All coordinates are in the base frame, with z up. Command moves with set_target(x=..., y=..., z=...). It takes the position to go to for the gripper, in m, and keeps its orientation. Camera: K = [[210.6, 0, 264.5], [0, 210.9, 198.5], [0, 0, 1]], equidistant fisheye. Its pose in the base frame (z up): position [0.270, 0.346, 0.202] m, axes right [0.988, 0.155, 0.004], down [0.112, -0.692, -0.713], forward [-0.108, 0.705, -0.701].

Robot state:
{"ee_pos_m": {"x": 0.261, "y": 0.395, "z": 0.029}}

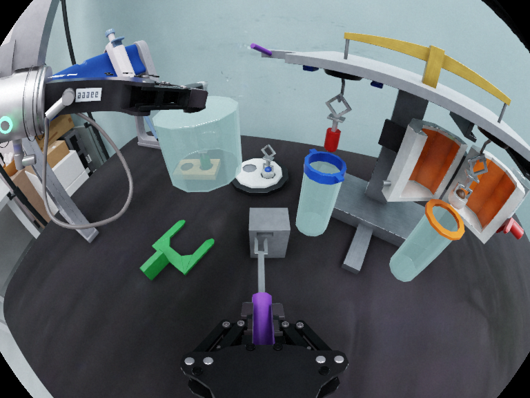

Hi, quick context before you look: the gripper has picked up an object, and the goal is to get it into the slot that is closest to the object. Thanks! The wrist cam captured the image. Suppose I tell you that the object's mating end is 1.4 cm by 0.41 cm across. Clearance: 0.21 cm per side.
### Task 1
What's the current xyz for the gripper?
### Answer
{"x": 0.261, "y": 0.395, "z": 0.029}
